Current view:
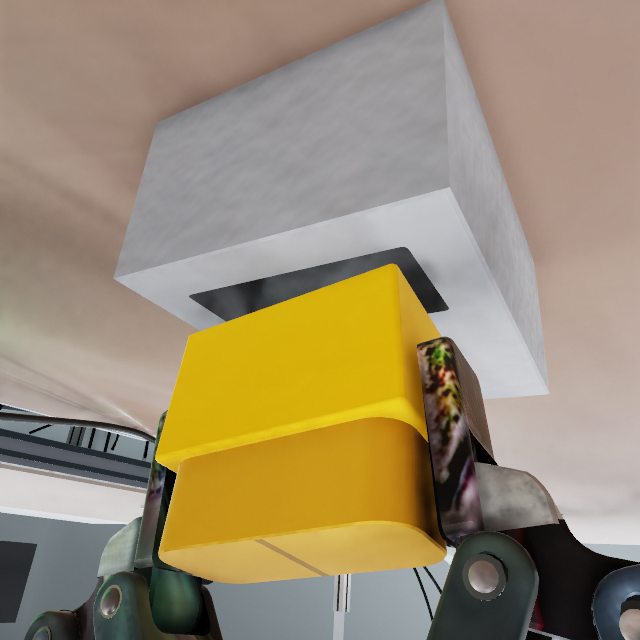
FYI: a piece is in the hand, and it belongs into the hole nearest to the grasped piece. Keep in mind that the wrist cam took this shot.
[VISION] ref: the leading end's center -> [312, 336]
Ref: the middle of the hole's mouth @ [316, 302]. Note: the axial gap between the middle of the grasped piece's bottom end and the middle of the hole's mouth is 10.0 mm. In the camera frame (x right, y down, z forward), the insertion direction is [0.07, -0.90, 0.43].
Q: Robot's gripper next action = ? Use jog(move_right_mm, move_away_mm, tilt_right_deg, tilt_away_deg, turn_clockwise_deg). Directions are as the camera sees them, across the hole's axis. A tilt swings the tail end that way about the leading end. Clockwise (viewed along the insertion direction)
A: jog(0.3, -0.8, 0, 14, 2)
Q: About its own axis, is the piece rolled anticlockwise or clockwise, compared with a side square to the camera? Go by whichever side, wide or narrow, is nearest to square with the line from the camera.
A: Anticlockwise
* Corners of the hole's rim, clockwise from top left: [186, 295], [406, 245], [450, 310], [256, 341]
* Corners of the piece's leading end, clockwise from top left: [186, 335], [395, 261], [443, 338], [253, 391]
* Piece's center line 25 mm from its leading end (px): [306, 418]
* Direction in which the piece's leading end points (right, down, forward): [0.05, -0.77, 0.64]
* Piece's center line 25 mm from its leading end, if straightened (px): [304, 427]
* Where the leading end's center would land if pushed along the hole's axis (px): [315, 303]
